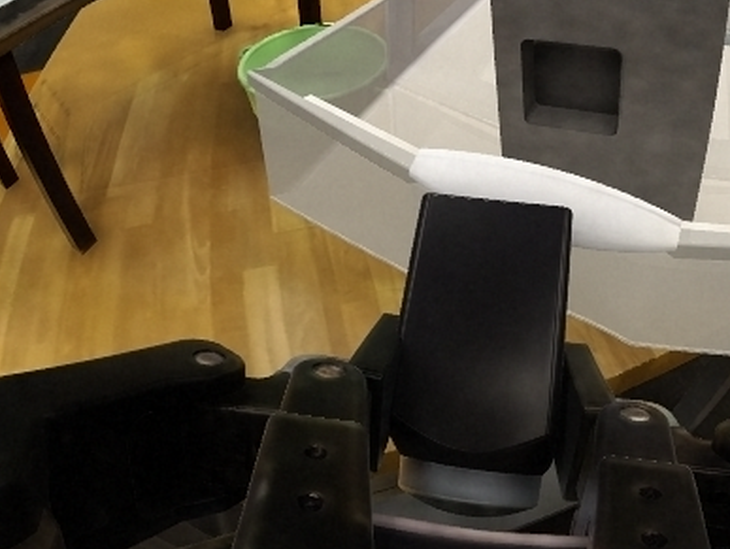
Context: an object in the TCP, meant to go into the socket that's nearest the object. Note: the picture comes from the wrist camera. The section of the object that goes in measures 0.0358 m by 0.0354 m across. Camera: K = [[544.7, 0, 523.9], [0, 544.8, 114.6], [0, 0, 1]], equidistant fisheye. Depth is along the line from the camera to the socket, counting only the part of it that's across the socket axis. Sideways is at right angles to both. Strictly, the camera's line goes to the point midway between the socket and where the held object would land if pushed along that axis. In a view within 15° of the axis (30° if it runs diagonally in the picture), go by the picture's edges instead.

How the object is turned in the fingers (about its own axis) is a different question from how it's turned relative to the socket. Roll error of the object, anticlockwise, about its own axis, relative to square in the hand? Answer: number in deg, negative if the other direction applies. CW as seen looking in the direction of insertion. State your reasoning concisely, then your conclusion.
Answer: Across its leading end, its midline runs from x=432, y=221 to x=569, y=236
Square in the fingers, that would run from x=431, y=218 to x=567, y=239
So it's rolled about 8° anticlockwise
Answer: +8
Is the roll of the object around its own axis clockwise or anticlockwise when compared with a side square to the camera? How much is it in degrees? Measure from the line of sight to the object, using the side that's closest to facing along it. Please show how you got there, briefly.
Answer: Across its leading end, its midline runs from x=432, y=221 to x=569, y=236
Square to the camera, that would run from x=431, y=218 to x=568, y=239
So it's rolled about 6° anticlockwise
Answer: anticlockwise, 6°
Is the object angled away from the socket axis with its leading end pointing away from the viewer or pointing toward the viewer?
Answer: toward
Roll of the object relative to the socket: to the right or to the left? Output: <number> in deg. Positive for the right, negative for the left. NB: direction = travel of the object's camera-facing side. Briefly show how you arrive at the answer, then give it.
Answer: Across its leading end, its midline runs from x=432, y=221 to x=569, y=236
Matched to the socket, that would run from x=433, y=225 to x=569, y=233
So it's rolled about 6° to the right
Answer: +6
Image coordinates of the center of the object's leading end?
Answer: x=499, y=229
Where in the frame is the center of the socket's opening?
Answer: x=570, y=88
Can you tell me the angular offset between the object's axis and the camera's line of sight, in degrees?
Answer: 67°
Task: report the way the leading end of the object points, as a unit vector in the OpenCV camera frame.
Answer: [0.11, -0.81, 0.58]
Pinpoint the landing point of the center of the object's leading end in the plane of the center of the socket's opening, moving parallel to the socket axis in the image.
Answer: x=570, y=89
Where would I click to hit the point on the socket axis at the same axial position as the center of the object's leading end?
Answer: x=499, y=228
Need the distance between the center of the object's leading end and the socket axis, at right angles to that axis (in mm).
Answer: 0.3 mm
